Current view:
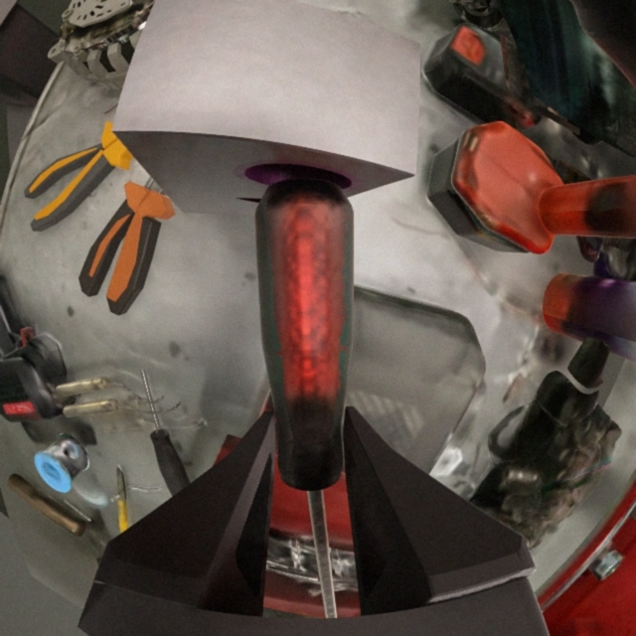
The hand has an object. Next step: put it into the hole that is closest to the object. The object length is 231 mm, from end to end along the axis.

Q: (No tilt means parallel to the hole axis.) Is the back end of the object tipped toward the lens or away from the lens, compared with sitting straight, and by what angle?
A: Toward the lens, 4°
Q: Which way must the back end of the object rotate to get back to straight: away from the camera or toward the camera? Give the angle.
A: Away from the camera, 4°
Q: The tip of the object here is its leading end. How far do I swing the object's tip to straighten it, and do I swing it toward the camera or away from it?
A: 4°, toward the camera
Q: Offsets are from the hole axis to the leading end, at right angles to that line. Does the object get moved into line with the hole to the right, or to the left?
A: left
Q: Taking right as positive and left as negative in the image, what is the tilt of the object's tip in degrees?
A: -9°
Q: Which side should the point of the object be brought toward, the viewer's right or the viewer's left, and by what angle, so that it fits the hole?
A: The viewer's right, 9°
